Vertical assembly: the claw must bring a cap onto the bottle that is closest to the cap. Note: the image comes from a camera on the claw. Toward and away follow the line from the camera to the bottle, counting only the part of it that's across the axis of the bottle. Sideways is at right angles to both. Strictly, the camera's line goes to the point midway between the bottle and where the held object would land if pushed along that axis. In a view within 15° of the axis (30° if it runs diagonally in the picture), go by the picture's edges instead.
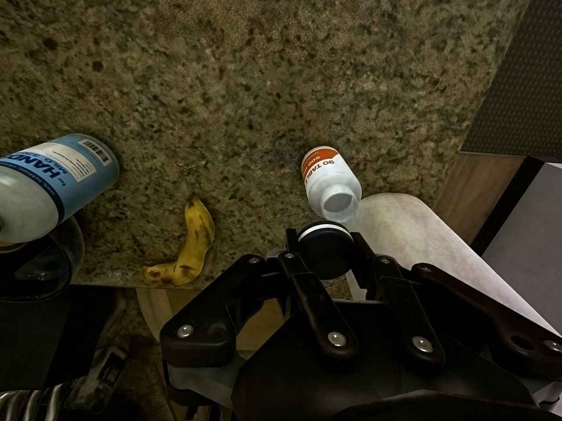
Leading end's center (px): [323, 244]
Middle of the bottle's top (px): [340, 208]
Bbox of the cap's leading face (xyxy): [294, 220, 352, 266]
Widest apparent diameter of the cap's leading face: 58 px
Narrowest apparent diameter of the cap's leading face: 46 px
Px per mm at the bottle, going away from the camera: 1.0
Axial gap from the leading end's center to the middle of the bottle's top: 47.9 mm
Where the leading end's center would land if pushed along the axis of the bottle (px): [314, 209]
